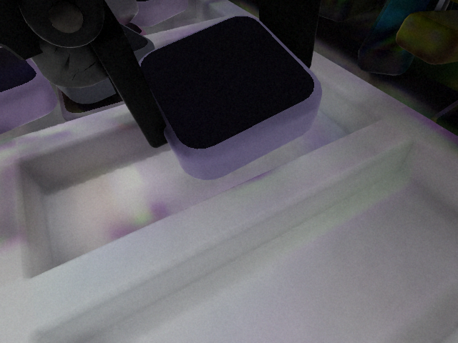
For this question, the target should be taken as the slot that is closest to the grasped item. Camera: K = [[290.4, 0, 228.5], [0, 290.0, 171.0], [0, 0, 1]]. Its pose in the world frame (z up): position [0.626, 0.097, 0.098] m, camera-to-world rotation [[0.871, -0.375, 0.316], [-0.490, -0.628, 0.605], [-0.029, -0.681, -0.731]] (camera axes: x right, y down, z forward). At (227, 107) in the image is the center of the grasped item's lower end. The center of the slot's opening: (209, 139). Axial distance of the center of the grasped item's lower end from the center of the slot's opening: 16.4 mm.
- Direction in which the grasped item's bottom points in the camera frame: [0.09, 0.46, 0.88]

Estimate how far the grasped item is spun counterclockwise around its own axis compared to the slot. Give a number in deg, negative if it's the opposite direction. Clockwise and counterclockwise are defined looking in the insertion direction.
-2

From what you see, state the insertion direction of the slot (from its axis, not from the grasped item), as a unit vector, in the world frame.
[0.00, 0.00, -1.00]

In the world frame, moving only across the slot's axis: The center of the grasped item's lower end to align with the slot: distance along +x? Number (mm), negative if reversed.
-5
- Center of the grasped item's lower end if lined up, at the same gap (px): (206, 103)
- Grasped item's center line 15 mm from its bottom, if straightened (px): (225, 66)

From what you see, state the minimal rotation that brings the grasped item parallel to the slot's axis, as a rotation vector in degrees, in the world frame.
[-11, 11, 0]

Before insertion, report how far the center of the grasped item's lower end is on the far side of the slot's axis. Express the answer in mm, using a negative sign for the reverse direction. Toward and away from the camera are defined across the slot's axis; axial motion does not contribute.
-3

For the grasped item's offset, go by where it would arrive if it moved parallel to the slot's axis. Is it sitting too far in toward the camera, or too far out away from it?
Too far in toward the camera

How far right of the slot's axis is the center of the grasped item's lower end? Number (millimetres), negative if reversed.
+7

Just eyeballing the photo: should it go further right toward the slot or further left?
It should go further left.

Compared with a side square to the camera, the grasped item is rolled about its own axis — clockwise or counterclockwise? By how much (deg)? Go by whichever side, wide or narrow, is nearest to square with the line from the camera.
Counterclockwise, 22°

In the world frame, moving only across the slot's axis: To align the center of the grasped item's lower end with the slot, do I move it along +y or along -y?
+y
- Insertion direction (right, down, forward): [0.03, 0.68, 0.73]

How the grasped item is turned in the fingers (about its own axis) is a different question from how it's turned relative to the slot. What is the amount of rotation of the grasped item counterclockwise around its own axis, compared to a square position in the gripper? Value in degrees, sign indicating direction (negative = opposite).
-1

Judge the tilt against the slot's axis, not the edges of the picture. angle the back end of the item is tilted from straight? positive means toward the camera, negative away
+15°

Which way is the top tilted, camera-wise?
Toward the camera.

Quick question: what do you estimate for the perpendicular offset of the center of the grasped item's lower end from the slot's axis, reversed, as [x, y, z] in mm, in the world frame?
[-5.2, 6.0, 0.0]
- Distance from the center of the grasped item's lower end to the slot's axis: 8 mm
